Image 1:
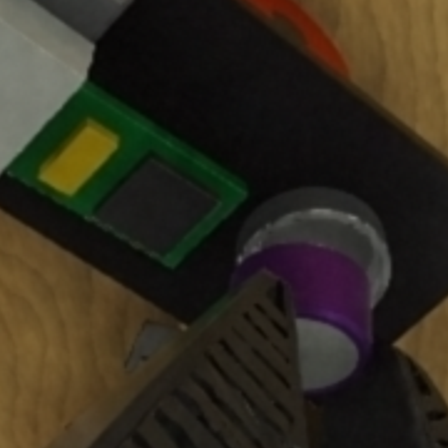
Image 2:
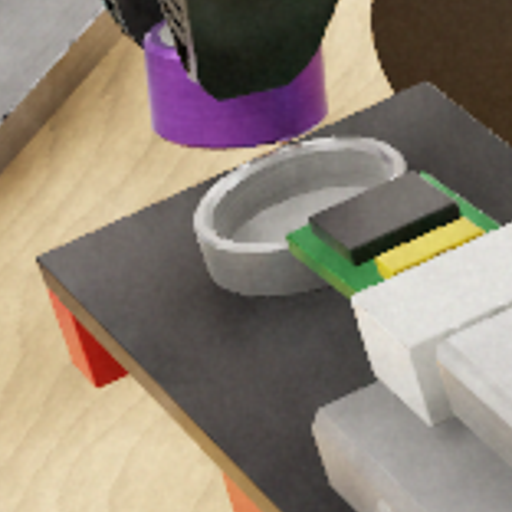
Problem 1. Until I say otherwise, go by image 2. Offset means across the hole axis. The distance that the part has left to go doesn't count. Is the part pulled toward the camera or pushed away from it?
pulled

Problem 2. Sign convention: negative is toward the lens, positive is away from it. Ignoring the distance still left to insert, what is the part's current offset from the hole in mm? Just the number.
-11.1

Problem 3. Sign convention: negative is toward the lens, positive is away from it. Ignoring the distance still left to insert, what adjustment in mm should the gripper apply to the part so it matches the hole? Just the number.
11.1

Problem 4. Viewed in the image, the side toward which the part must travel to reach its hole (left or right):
Right

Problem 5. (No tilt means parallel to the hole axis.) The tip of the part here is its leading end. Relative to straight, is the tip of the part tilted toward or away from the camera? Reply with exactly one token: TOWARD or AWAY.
TOWARD

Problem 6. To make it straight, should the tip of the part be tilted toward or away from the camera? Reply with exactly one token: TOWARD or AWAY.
AWAY

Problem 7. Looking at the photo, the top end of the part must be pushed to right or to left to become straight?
left

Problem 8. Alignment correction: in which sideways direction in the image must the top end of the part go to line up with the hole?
Left
